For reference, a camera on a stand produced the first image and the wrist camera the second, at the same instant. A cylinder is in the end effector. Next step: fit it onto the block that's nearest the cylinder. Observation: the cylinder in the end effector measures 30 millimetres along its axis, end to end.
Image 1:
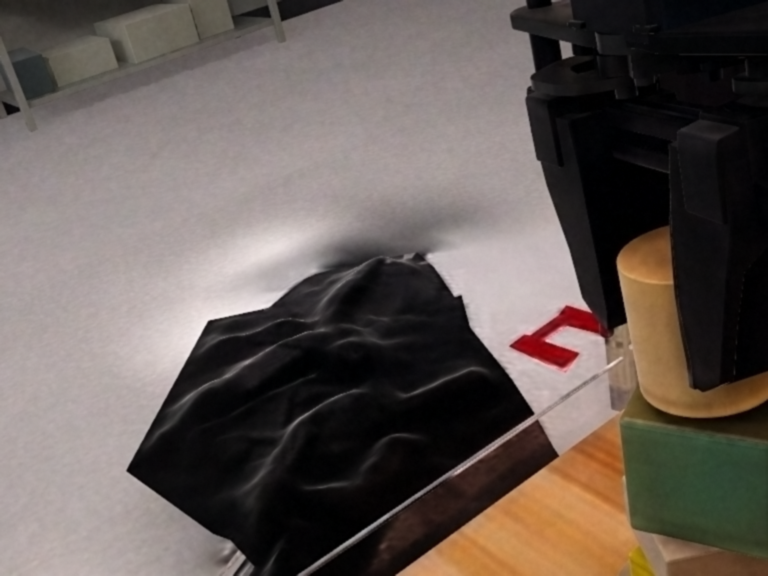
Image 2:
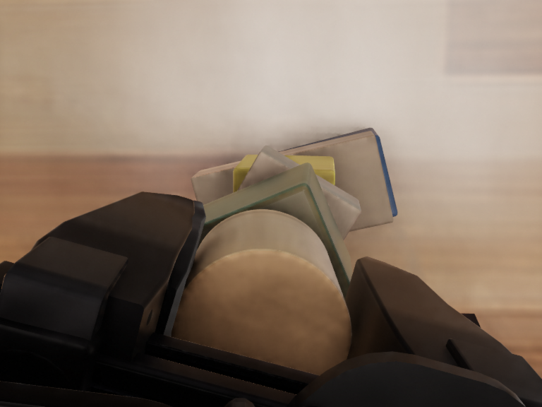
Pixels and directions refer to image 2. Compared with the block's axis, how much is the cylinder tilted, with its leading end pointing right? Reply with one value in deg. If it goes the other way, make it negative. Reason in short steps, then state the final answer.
Leading end at (261,277)
30 mm back along its center line: (261,336)
If it were straight, that would be at (243,338)
The difference has a component of 16.6 px right
At about 6.49 px/mm, that's 16.6 / 6.49 = 2.6 mm
Its rear end leans asin(2.6 / 30) = 5° that way, so its leading end points left
So: -5

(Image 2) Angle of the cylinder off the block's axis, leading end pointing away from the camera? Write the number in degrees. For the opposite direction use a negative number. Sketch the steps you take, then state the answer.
Leading end at (261,277)
30 mm back along its center line: (261,336)
If it were straight, that would be at (243,338)
The difference has a component of 7.1 px toward the camera
At about 6.04 px/mm, that's 7.1 / 6.04 = 1.2 mm
Its rear end leans asin(1.2 / 30) = 2° that way, so its leading end points away from the camera
So: 2
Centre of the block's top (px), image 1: (707,392)
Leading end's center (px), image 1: (709,380)
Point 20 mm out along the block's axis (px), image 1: (703,310)
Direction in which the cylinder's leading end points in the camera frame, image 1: [0.27, 0.88, 0.38]
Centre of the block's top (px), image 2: (264,270)
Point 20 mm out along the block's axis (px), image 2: (253,306)
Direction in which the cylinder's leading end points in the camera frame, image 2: [-0.01, -0.19, 0.98]
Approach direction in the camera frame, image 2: [0.08, -0.21, 0.98]
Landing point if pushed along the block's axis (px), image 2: (263,272)
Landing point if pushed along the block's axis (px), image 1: (709,392)

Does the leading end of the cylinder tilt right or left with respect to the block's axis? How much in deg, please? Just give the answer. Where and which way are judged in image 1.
5° right

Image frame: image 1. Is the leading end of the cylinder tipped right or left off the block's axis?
Right
